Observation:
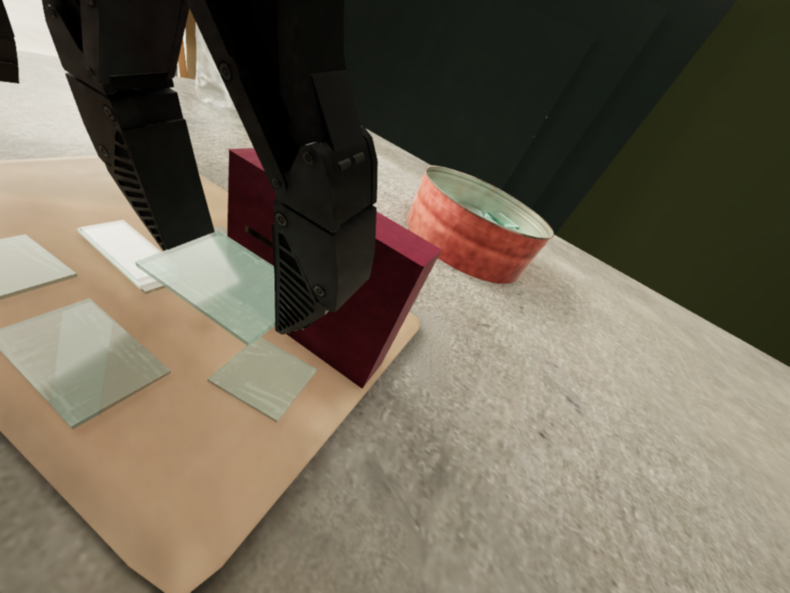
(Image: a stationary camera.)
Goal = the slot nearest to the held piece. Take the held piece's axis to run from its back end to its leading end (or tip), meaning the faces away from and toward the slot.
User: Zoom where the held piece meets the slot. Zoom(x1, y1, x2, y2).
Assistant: zoom(120, 130, 400, 410)
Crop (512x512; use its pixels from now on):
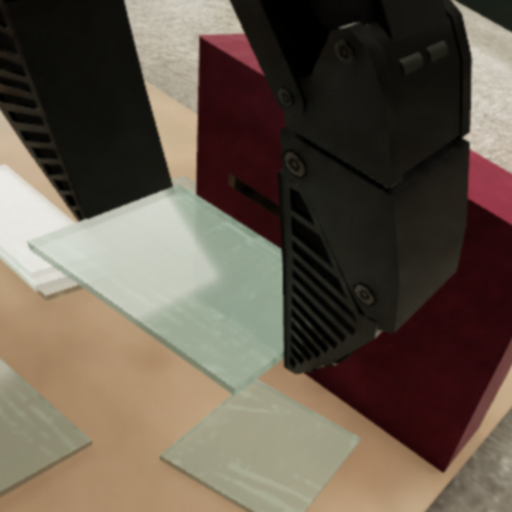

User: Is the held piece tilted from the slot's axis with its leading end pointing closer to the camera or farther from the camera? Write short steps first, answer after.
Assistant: If it were straight, the held piece would be seen about 54° from end-on
It's seen about 57° from end-on
Its back end leans 57 - 54 = 3° farther from the camera, so its leading end points closer to the camera
Answer: Closer

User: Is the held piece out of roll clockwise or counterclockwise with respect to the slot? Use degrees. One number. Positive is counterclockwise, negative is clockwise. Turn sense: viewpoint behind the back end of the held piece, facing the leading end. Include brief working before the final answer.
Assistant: Across its leading end, its midline runs from [179, 187] to [355, 300]
Matched to the slot, that would run from [179, 186] to [355, 301]
So it's rolled about 1° counterclockwise
Answer: 1

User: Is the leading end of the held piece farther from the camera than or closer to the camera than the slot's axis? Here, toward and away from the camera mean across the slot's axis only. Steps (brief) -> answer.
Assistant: Leading end at [264, 242], slot at [312, 233]
Gap along the axis ≈ 22.2 mm
Pushed straight in, it lands at [315, 220]
Its miss has a component of 8.5 px closer to the camera
Scale that way ≈ 1.96 px/mm
Offset = 8.5 / 1.96 = 4.3 mm
Answer: Closer

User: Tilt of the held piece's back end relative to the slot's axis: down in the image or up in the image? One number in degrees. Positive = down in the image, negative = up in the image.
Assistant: 5
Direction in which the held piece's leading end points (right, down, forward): [0.46, -0.50, 0.74]
